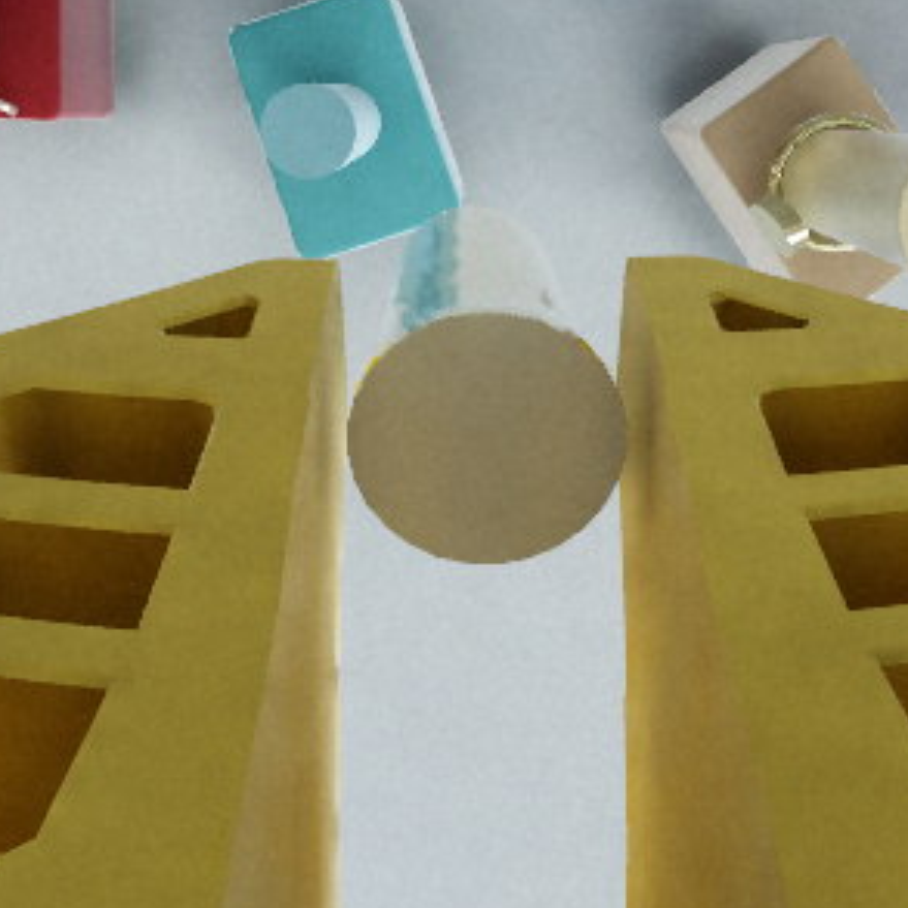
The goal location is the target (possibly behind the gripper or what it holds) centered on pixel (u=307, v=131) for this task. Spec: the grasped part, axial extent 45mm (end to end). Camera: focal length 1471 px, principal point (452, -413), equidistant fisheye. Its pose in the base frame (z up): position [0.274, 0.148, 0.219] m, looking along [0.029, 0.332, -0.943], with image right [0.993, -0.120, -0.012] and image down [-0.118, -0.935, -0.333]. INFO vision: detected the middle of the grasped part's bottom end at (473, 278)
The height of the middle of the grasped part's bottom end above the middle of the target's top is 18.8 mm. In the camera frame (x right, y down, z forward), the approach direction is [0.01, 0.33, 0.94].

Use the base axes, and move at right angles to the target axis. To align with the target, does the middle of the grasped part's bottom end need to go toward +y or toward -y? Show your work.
Move to the right ≈ -15.7 mm, along [0.99, -0.12, 0.00]
Move toward the bottom of the picture ≈ -11.7 mm, along [-0.12, -0.99, 0.00]
y: -15.7 × -0.12 + -11.7 × -0.99 = 13.5 mm
Answer: +y
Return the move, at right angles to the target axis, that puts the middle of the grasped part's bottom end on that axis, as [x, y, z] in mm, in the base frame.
[-14.1, 13.5, 0.0]
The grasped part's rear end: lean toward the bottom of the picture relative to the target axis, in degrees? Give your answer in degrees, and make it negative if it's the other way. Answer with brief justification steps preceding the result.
Leading end at (473, 278)
30 mm back along its center line: (481, 371)
If it were straight, that would be at (474, 339)
The difference has a component of 32.9 px toward the bottom of the picture
At about 15.27 px/mm, that's 32.9 / 15.27 = 2.2 mm
Its rear end leans asin(2.2 / 30) = 4° that way, so its leading end points toward the top of the picture
Answer: +4
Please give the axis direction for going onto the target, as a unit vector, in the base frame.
[0.00, 0.00, -1.00]
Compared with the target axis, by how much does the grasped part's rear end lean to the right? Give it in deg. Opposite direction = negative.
+1
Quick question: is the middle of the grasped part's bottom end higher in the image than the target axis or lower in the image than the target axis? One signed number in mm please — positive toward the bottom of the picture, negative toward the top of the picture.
+11.7
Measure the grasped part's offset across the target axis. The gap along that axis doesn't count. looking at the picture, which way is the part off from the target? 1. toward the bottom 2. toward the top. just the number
1
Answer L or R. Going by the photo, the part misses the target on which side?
R
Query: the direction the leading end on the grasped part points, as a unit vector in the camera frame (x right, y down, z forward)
[0.00, 0.26, 0.96]
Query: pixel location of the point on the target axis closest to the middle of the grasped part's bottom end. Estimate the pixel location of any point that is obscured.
(282, 137)
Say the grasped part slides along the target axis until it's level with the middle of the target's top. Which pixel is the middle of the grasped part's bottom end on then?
(472, 253)
